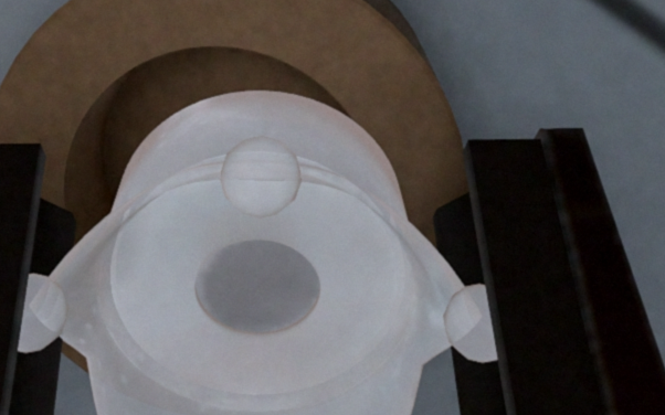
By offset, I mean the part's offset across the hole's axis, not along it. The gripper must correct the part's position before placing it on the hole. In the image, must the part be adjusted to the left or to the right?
To the left
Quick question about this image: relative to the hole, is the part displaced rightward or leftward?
It's displaced rightward.
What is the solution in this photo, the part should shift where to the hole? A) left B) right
A
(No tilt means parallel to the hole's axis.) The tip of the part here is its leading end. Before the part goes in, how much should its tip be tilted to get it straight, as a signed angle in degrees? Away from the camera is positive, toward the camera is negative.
+10°
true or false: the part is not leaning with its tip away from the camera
true
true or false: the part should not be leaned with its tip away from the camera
false
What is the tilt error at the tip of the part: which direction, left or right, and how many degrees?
Left, 9°
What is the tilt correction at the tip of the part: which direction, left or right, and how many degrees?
Right, 9°
